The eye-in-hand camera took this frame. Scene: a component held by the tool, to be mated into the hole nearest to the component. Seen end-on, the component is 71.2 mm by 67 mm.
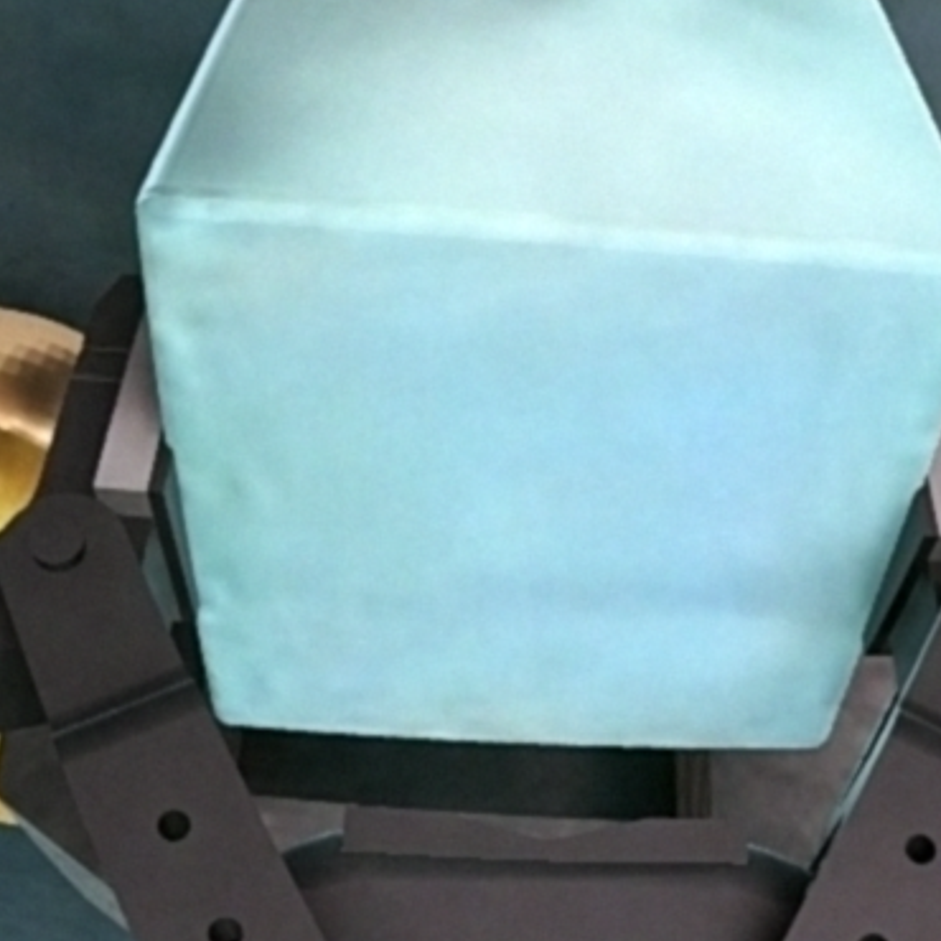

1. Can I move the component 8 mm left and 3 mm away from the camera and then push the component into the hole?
Not yet. Swing the component's back end 12° towards the camera, pivoting on its leading end. Then make that move, and push it straight in.

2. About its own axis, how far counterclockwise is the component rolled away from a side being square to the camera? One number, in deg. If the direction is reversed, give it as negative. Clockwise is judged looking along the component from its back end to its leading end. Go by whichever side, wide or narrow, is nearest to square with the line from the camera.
+3
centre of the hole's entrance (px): x=462, y=594
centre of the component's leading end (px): x=524, y=533
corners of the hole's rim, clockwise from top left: x=258, y=390, x=698, y=423, x=712, y=823, x=188, y=788
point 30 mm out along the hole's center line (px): x=465, y=484
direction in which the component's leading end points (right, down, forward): [-0.15, 0.78, 0.61]
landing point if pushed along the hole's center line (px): x=516, y=615
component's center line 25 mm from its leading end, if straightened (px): x=535, y=423
